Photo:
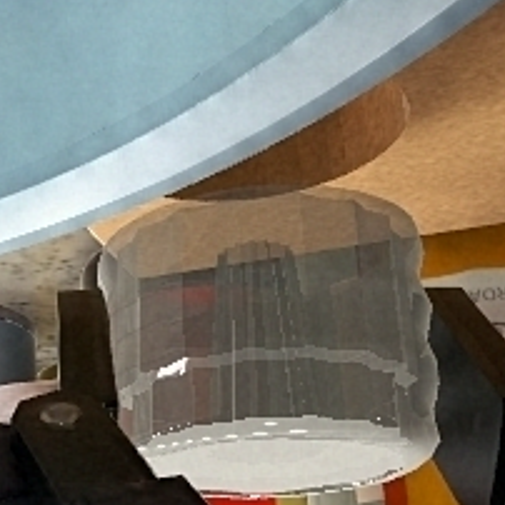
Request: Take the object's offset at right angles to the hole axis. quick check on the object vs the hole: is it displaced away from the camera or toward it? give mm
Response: away from the camera, 2.7 mm
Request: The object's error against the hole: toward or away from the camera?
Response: Away
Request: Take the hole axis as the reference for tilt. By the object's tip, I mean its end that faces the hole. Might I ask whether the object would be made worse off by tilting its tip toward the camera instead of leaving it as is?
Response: No
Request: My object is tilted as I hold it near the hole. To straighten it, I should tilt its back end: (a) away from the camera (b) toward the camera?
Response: a
